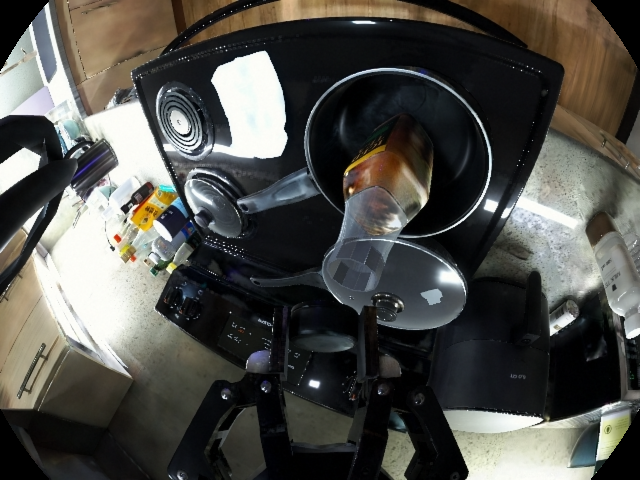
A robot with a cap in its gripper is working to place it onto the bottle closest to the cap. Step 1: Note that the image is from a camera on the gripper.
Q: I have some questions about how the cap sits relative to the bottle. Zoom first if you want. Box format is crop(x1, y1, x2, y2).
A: crop(250, 220, 400, 370)
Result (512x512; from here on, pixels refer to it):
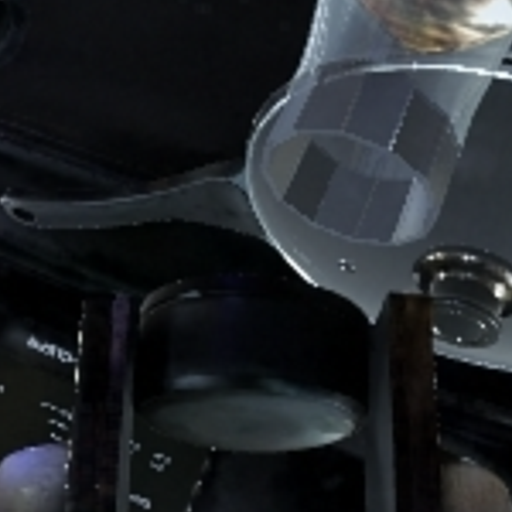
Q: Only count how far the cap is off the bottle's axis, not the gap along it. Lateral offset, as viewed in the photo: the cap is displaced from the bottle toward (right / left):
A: Left
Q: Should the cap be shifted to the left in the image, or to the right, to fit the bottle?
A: It should be shifted to the right.
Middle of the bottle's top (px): [347, 190]
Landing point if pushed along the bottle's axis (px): [311, 196]
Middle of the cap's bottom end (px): [256, 318]
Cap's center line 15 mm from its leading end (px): [252, 399]
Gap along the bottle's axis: 27.3 mm
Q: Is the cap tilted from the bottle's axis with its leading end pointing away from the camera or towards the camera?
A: Away
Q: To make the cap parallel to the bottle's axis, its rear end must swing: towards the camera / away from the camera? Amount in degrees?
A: Away, 4.0°
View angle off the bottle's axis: 57.6°
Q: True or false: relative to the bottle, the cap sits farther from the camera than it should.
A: True
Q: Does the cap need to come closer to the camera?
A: Yes.
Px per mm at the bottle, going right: 5.5
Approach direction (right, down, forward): [0.40, -0.70, 0.60]
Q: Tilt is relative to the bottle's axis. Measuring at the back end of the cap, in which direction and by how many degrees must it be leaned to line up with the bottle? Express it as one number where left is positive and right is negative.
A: +19.8°
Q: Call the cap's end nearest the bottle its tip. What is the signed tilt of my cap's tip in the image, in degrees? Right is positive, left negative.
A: -19.8°
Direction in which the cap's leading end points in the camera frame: [0.05, -0.75, 0.66]
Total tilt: 20.2°
